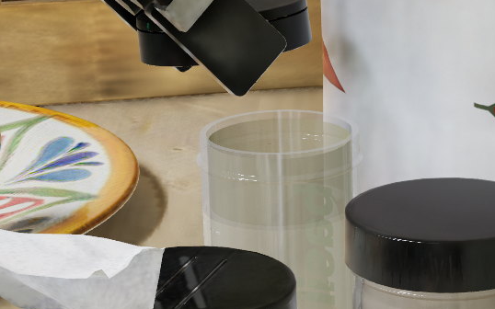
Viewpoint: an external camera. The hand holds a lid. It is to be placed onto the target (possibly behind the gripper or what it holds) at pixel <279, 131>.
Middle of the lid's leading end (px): x=226, y=49
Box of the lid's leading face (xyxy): [140, 33, 311, 67]
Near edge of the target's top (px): x=280, y=154
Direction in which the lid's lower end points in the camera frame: [0.12, 0.97, 0.21]
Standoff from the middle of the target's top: 20 mm
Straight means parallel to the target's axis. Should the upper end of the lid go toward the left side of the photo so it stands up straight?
No
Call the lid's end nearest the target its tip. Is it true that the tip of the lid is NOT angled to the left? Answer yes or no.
yes
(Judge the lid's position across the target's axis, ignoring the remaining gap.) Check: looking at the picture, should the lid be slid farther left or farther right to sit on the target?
Farther right
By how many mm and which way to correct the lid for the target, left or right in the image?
15 mm right
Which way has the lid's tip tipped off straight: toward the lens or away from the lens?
Toward the lens, by 5°.
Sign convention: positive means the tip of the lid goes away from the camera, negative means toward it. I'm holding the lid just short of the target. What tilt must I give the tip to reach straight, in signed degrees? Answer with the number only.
5
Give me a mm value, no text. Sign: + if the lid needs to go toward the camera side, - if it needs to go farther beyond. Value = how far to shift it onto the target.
21
